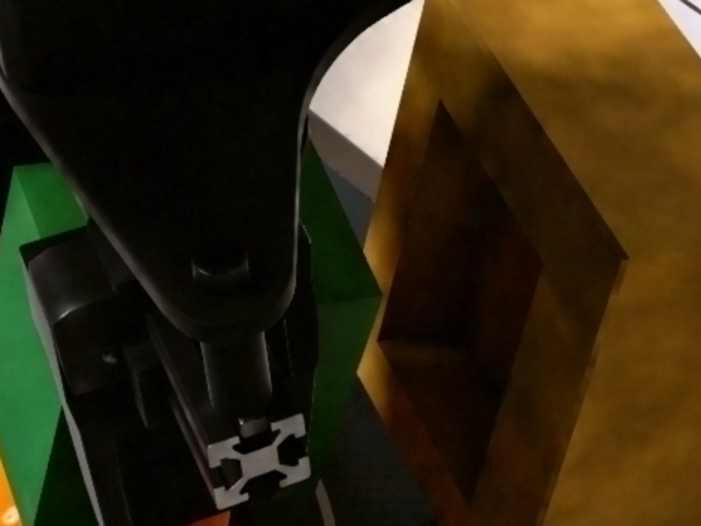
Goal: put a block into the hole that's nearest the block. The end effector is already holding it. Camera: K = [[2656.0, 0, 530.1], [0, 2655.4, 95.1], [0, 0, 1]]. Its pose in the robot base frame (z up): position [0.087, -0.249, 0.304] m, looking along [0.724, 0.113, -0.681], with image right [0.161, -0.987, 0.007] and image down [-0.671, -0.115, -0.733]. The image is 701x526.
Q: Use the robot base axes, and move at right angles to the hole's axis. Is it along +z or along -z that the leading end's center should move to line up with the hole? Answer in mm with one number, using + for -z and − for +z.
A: 0
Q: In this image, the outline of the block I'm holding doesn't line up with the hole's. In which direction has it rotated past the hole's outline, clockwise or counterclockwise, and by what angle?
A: Clockwise, 6°.
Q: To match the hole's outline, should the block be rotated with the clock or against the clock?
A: against
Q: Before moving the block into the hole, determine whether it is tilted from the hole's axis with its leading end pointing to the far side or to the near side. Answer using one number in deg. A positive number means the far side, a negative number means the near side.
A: 0
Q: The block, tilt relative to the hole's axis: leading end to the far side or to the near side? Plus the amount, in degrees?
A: 0 deg
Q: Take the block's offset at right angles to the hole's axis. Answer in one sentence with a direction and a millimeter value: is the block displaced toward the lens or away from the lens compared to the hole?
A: It is displaced 1 mm away from the lens.
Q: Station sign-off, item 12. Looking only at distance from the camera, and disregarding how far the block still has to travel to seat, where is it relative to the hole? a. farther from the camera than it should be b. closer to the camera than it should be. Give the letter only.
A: a
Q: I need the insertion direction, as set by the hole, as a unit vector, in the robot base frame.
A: [0.55, -0.80, -0.23]
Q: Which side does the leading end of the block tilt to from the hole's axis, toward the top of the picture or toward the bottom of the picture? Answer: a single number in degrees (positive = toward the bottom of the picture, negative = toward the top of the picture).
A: 1
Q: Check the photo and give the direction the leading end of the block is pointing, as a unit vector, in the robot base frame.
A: [0.54, -0.81, -0.23]
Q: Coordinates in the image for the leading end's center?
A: x=311, y=316
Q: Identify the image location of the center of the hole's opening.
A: x=454, y=305
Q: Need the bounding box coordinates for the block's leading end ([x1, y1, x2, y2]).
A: [247, 133, 383, 494]
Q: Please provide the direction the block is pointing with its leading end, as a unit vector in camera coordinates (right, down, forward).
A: [0.89, -0.09, 0.45]
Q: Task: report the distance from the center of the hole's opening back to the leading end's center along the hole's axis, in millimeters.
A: 19
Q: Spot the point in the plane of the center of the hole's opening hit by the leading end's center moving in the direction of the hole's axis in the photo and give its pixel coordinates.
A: x=448, y=294
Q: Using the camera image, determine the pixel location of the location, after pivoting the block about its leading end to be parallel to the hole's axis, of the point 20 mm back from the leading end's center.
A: x=157, y=341
